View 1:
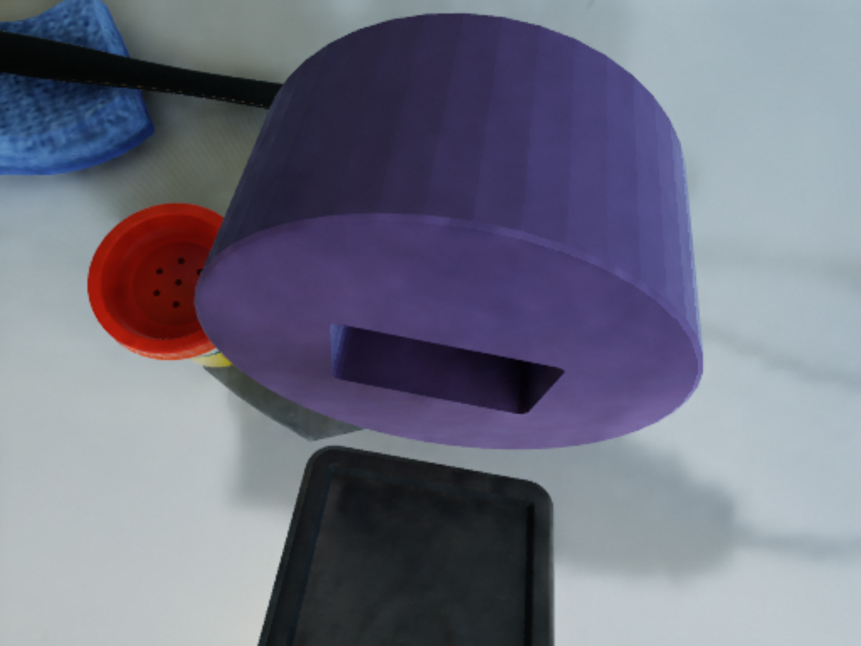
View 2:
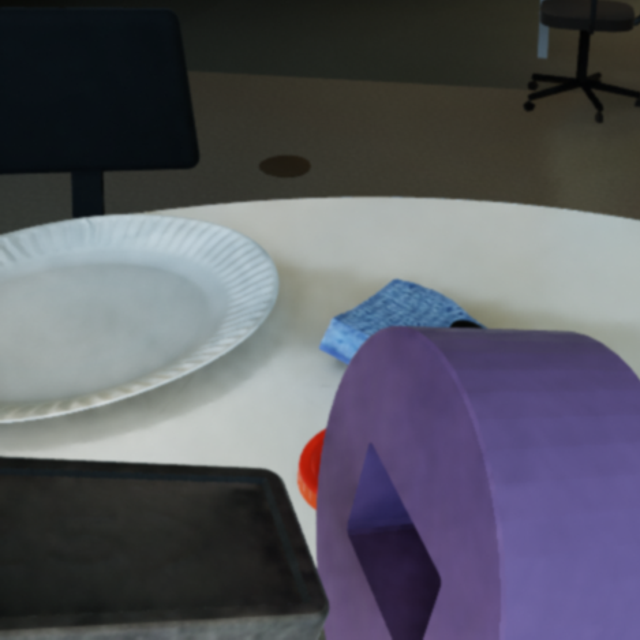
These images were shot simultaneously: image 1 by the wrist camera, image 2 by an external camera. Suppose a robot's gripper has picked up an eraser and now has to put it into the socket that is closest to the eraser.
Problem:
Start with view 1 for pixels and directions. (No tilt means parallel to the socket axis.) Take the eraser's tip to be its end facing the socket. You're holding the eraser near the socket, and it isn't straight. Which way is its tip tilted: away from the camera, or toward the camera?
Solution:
away

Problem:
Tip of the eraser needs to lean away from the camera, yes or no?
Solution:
No

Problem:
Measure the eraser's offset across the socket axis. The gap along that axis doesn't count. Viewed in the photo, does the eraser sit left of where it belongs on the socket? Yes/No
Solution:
No

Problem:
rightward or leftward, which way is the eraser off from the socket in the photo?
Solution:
rightward

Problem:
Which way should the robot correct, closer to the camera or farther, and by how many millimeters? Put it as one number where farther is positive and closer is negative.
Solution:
-5.0 mm

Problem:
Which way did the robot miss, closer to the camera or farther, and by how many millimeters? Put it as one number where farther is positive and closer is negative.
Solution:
+5.0 mm
